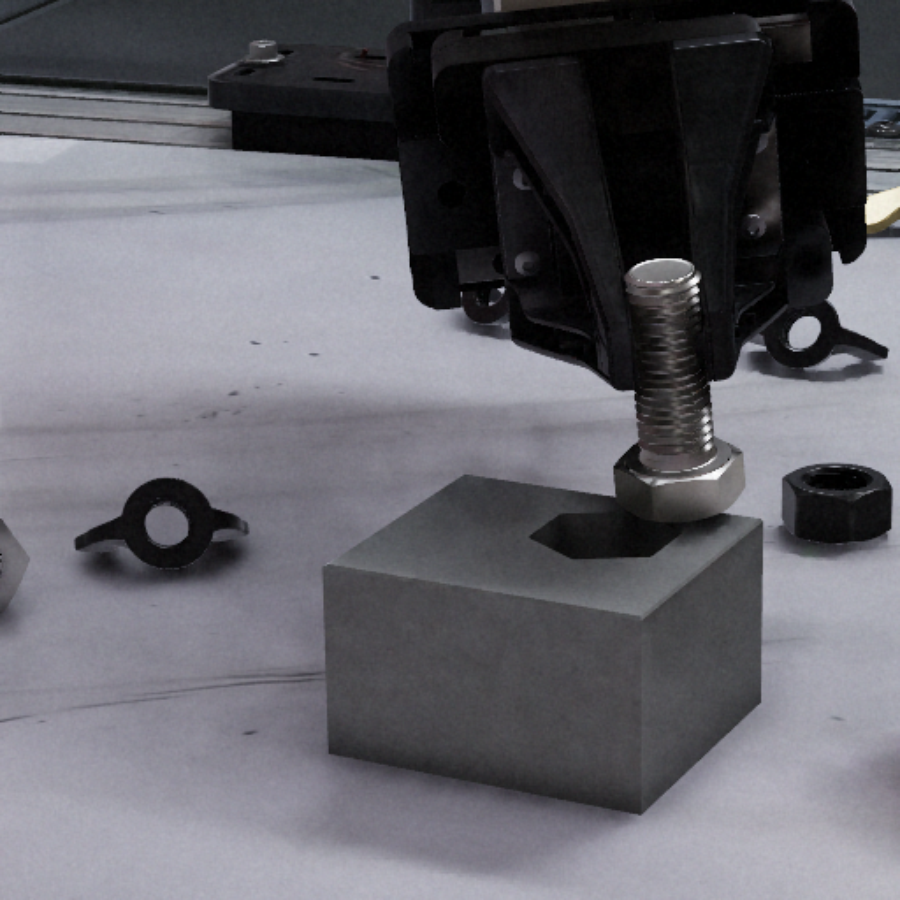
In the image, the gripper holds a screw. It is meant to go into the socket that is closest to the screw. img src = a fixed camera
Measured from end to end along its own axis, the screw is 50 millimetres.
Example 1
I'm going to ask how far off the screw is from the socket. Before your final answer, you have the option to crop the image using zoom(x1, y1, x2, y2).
zoom(370, 150, 900, 680)
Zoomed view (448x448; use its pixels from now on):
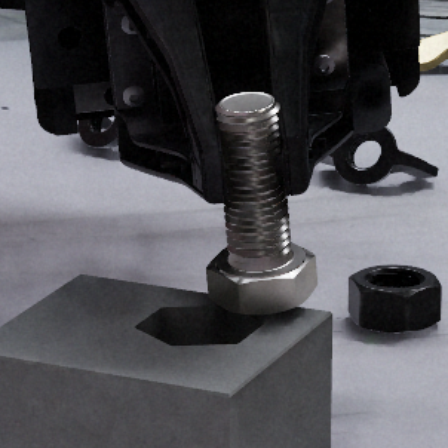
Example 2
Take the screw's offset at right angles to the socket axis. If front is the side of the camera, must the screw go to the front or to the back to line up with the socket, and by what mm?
To the front, 14 mm.
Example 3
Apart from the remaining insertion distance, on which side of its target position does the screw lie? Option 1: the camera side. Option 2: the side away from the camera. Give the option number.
2
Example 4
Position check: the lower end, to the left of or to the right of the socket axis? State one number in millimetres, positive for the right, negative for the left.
+15
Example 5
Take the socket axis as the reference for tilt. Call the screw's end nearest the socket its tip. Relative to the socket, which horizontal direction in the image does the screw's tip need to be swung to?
Left
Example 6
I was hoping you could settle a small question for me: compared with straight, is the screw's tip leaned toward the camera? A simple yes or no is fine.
No
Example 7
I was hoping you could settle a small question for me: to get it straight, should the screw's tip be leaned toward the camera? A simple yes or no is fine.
Yes
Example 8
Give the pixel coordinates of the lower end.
[263, 295]
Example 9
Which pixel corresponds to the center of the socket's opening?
[199, 325]
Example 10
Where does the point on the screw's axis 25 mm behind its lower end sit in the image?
[255, 200]
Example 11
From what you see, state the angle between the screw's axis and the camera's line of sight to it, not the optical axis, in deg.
65
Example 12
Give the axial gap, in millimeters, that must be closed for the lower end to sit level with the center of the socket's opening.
3 mm
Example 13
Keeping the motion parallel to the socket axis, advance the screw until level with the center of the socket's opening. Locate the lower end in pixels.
[263, 305]
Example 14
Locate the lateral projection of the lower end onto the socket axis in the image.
[199, 315]
